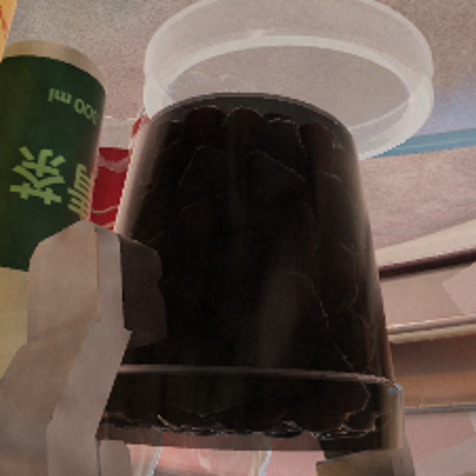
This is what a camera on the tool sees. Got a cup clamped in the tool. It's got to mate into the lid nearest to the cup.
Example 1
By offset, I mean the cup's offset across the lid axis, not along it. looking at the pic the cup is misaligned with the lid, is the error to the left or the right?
to the left
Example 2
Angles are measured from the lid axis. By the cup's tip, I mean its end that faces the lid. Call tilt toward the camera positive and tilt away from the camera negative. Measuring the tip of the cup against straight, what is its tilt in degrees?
-4°
